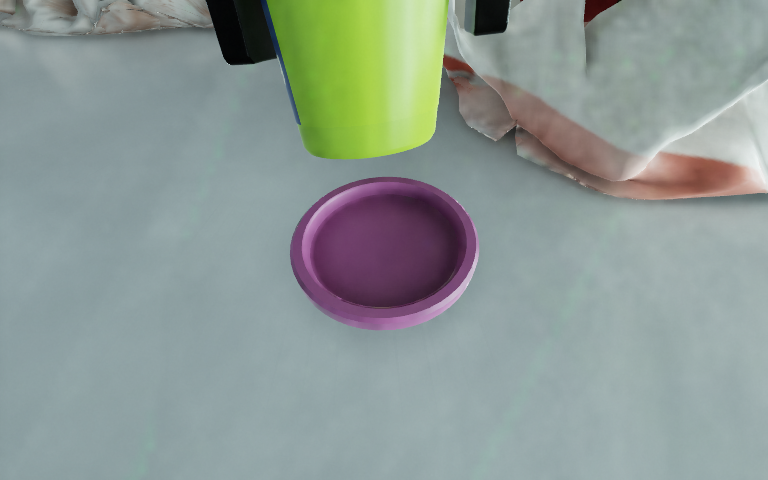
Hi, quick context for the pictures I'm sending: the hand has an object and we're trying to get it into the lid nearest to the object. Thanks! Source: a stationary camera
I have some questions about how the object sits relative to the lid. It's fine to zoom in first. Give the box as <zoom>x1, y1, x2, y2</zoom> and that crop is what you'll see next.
<zoom>110, 0, 550, 440</zoom>
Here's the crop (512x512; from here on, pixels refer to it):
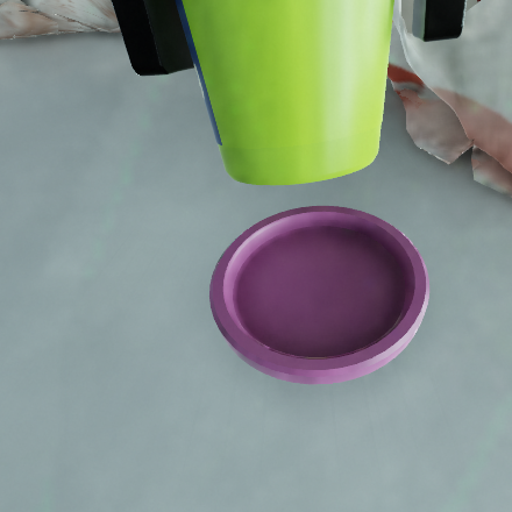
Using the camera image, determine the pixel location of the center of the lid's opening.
[317, 275]
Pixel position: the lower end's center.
[302, 162]
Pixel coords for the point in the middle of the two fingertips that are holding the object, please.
[299, 70]
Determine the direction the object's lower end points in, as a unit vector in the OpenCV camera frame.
[0.11, 0.84, 0.54]
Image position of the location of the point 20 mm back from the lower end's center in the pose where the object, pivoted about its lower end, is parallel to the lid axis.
[293, 80]
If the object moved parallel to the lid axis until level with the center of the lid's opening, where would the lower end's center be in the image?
[305, 196]
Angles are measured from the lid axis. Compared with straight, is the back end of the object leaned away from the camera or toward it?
Away from the camera
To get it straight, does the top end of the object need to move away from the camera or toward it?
Toward
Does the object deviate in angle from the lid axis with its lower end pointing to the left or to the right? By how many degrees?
2° right
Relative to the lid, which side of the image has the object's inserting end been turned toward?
Right
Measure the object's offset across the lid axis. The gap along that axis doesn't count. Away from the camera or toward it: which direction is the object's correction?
Toward the camera.
